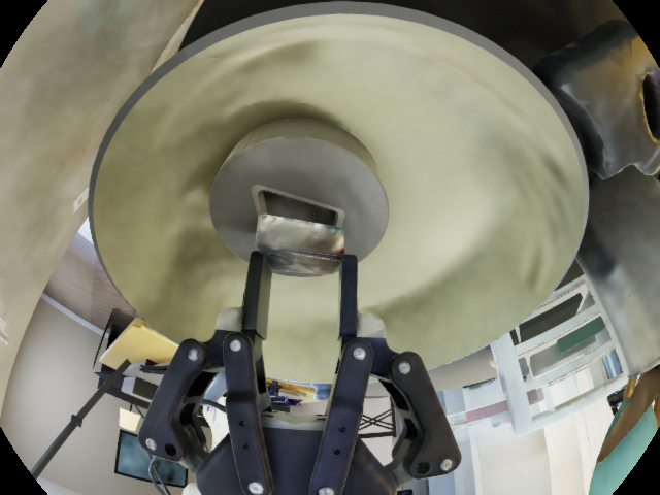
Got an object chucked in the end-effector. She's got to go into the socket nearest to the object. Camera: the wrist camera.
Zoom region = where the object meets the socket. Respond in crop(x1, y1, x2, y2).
crop(170, 140, 340, 310)
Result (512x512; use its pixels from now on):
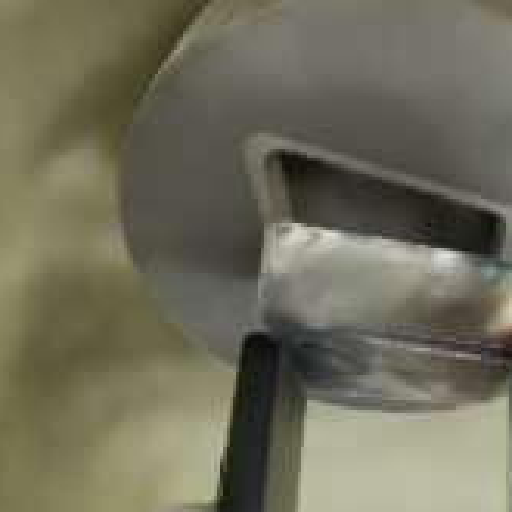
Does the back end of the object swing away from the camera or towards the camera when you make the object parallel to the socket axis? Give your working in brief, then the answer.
If it were straight, the object would be seen about 44° from end-on
It's seen about 63° from end-on
Its back end leans 63 - 44 = 19° away from the camera, so its leading end points towards the camera
So: towards
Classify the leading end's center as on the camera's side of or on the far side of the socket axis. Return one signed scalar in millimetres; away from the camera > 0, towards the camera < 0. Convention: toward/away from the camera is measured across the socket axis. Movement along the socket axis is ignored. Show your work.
Leading end at [394, 281], socket at [381, 249]
Gap along the axis ≈ 8.0 mm
Pushed straight in, it lands at [397, 249]
Its miss has a component of 2.1 px towards the camera
Scale that way ≈ 4.22 px/mm
Offset = 2.1 / 4.22 = 0.5 mm
So: -0.5
